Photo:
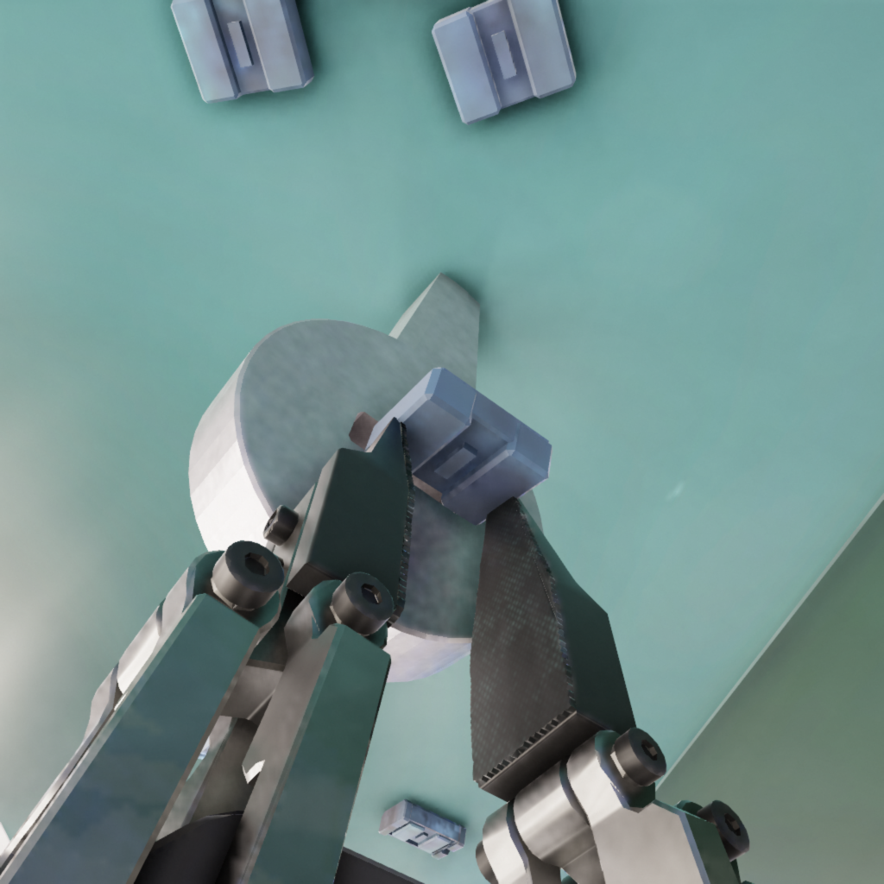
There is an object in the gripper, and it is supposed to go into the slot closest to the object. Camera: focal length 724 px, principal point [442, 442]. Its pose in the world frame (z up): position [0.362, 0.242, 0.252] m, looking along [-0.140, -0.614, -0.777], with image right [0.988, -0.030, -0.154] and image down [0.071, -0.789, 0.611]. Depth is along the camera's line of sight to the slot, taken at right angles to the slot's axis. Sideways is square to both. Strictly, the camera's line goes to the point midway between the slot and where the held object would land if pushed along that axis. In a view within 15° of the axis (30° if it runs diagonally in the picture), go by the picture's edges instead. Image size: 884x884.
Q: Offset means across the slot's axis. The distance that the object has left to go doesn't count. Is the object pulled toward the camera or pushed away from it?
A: pulled
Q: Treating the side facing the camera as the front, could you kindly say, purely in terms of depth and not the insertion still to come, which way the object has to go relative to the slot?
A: Toward the back
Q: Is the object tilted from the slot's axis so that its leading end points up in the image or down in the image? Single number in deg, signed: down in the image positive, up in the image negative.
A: -1
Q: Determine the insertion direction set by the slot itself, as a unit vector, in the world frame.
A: [-0.65, -0.76, 0.00]
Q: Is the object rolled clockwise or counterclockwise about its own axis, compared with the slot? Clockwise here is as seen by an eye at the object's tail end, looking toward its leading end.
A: counterclockwise
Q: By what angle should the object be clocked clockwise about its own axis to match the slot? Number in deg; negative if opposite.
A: 2
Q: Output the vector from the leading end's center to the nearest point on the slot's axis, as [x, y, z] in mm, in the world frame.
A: [-2.2, 1.9, -4.7]
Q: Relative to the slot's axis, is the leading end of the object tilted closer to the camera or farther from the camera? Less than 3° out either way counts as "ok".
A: farther
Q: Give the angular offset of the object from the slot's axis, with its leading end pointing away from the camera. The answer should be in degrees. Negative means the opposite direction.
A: 8
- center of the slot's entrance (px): [410, 462]
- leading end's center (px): [425, 476]
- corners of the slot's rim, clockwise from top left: [359, 408], [466, 485], [460, 517], [347, 438]
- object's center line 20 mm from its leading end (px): [482, 429]
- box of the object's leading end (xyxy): [360, 423, 484, 529]
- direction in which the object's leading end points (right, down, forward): [-0.57, 0.48, 0.67]
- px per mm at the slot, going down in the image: 4.6
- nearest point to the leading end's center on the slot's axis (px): [418, 455]
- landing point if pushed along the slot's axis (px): [416, 484]
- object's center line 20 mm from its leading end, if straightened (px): [487, 422]
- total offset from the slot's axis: 5.5 mm
